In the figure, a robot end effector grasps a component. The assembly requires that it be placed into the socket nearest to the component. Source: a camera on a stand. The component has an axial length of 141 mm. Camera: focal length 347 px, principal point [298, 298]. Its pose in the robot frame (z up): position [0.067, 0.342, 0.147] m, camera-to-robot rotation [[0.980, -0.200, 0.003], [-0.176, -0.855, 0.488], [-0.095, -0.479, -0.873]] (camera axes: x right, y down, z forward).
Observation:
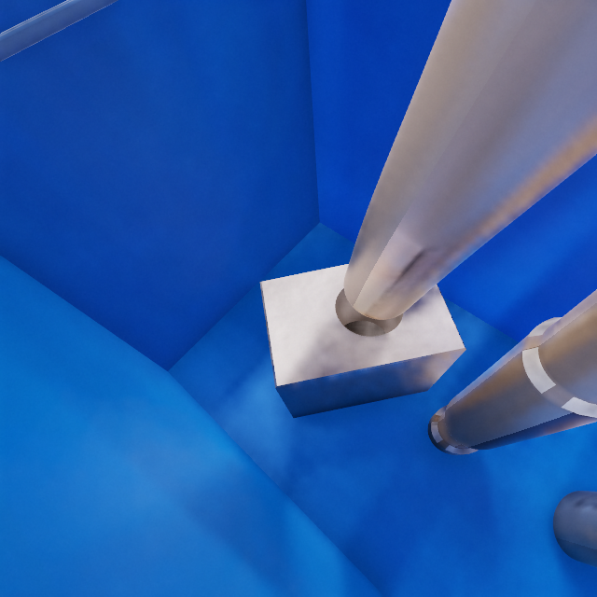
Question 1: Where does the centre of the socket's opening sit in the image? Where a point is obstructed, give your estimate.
[368, 307]
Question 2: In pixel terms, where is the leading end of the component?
[376, 289]
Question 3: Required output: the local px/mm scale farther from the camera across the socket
2.9
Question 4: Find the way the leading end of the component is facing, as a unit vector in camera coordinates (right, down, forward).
[-0.01, 0.28, 0.96]
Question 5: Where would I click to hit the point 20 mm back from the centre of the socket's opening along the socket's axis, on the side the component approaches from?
[375, 270]
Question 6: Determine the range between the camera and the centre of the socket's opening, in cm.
10.7 cm
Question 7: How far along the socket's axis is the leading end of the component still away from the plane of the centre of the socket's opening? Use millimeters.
11.5 mm
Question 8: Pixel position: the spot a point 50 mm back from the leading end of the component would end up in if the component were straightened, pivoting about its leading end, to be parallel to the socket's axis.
[411, 119]
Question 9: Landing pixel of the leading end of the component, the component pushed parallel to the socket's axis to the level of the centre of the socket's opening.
[372, 308]
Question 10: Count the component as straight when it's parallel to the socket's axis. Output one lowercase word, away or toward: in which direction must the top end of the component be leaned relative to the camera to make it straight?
away
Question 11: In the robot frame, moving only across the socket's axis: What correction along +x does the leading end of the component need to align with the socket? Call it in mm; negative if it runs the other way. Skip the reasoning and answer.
-1.0
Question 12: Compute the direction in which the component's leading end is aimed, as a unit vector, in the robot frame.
[-0.06, 0.23, -0.97]
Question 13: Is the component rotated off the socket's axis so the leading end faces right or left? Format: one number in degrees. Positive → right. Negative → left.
-9
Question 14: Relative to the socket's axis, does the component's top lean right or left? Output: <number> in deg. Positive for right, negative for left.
9
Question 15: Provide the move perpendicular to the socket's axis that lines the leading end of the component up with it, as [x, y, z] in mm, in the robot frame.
[-1.0, 0.8, 0.0]
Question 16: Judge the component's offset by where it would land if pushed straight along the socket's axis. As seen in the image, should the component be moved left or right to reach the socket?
Left
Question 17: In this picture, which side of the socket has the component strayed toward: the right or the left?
It has strayed toward the right.
